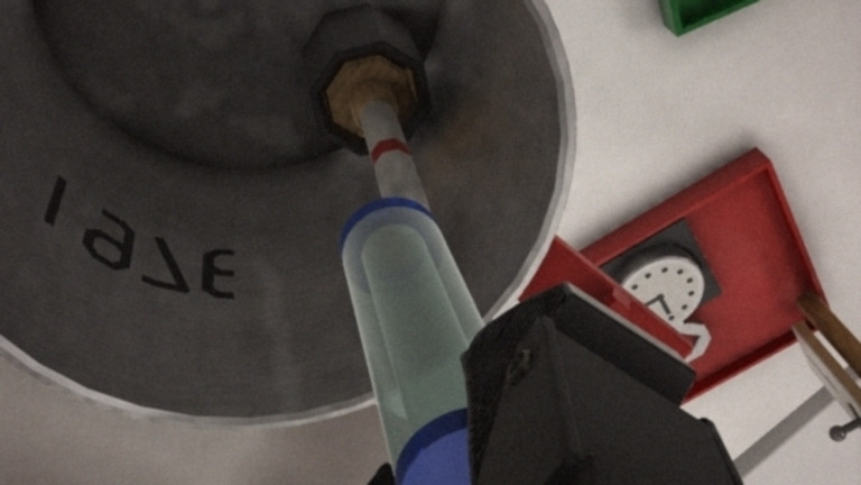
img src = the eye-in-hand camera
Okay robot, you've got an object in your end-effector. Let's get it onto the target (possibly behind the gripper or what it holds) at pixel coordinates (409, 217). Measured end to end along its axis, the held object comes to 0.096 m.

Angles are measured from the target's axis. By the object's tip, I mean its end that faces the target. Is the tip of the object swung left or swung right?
It's swung left.
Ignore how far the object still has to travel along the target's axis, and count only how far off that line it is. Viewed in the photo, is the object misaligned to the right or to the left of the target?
Left
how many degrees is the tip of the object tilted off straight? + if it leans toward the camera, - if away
-5.3°
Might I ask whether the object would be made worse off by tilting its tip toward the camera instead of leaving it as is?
No
